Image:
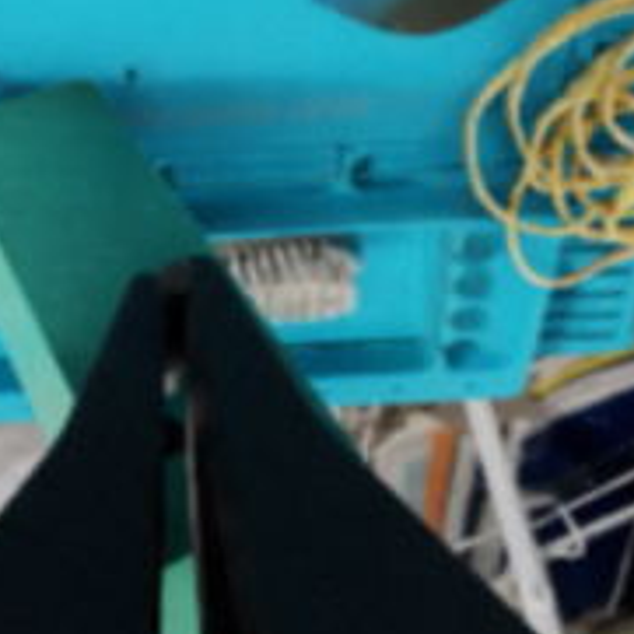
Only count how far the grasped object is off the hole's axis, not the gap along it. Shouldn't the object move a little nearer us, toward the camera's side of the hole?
Yes
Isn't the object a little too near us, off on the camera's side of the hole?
No
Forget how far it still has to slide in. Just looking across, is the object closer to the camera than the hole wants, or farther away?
farther away
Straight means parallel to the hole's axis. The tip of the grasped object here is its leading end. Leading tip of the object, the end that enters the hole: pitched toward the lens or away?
Away
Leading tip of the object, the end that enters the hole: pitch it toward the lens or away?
Toward the lens
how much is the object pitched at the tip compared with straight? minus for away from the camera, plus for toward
-10°
